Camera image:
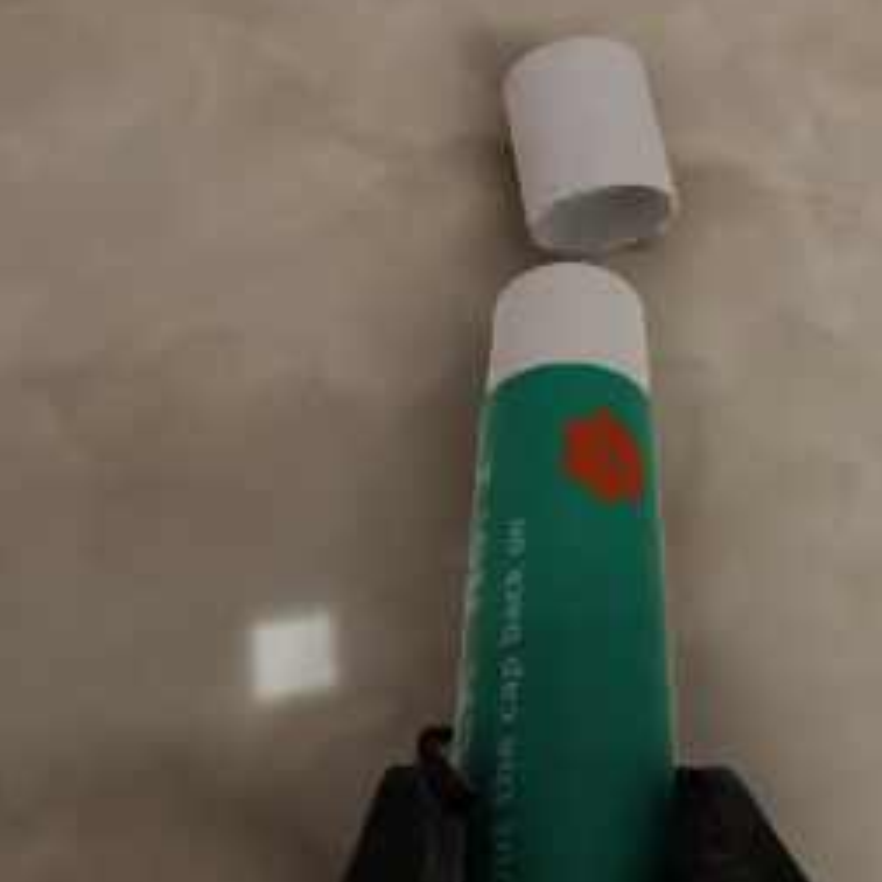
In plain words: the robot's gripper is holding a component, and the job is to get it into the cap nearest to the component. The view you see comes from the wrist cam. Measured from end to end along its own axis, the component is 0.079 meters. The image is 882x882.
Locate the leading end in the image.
[569, 314]
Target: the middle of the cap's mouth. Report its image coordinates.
[603, 219]
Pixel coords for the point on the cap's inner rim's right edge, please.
[673, 204]
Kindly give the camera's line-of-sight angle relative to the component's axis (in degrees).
46 deg
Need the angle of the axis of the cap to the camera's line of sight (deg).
66 deg
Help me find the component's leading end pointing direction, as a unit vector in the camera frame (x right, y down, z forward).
[-0.02, -0.69, 0.72]
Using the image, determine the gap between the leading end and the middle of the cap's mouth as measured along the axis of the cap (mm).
12.8 mm
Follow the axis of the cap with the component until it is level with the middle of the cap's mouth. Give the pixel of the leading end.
[550, 219]
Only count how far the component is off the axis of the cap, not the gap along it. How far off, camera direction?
3.2 mm too close to the camera.
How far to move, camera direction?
3.2 mm away from the camera.
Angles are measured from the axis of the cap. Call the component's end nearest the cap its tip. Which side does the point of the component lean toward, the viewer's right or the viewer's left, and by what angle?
The viewer's right, 8°
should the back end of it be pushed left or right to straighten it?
right
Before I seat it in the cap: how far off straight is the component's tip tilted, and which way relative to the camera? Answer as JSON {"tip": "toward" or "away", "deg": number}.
{"tip": "away", "deg": 25}
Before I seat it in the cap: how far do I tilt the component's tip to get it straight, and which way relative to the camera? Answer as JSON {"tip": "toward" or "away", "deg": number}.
{"tip": "toward", "deg": 25}
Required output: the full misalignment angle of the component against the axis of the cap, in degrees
26 deg
